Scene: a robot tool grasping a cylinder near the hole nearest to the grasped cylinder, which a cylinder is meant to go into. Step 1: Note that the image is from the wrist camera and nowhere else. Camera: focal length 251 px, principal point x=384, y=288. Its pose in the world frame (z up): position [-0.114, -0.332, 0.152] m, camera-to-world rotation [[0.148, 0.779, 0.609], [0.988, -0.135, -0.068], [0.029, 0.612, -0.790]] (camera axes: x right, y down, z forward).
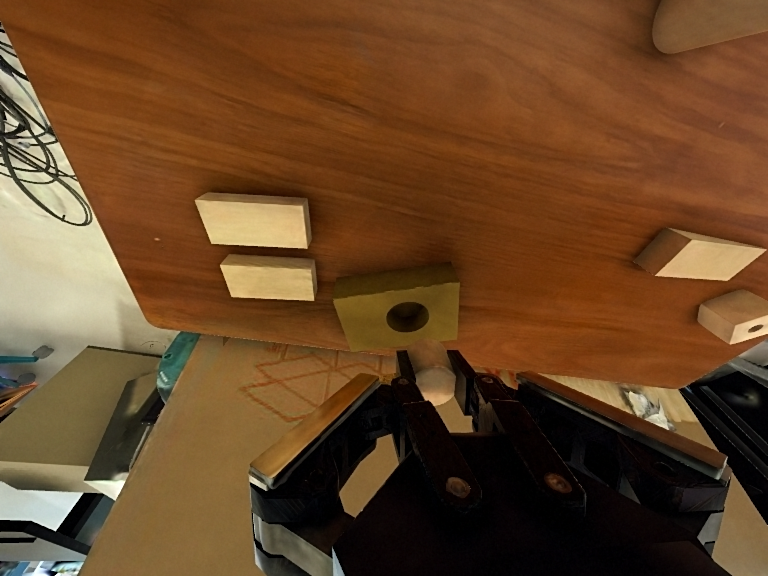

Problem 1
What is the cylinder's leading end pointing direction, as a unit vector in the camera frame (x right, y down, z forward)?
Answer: [-0.03, -0.36, 0.93]
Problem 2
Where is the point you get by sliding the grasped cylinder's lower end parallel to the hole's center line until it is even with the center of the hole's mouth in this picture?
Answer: x=419, y=326
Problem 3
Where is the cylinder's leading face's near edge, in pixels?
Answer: x=421, y=338
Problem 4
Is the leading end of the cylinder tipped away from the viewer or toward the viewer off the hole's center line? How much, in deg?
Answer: 17° away
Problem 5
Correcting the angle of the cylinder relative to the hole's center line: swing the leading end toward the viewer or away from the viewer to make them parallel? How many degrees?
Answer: 17° toward
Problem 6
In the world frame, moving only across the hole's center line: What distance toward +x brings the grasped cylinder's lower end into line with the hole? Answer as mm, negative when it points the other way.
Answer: -10.8
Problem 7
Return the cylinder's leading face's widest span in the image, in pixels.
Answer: 43
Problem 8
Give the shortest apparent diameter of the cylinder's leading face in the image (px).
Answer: 35
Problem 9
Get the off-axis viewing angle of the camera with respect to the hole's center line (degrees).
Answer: 45
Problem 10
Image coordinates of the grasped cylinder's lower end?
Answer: x=424, y=356
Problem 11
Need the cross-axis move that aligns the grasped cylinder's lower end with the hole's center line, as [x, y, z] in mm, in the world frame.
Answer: [-10.8, -7.9, 0.0]
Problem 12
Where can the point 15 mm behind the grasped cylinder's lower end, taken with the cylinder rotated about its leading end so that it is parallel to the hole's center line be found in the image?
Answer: x=428, y=375
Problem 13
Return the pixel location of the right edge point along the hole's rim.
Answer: x=429, y=314
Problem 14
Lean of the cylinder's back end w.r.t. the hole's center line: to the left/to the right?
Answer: right
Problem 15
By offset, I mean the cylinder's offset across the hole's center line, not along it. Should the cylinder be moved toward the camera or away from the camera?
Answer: toward the camera
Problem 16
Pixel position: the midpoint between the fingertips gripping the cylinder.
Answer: x=426, y=364
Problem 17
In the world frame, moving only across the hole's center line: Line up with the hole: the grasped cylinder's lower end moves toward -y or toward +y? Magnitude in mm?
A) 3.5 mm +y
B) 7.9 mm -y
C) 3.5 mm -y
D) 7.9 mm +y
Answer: B
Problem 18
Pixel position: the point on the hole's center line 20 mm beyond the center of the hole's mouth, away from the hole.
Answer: x=410, y=338
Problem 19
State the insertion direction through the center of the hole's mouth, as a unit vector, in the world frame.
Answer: [0.00, 0.00, -1.00]
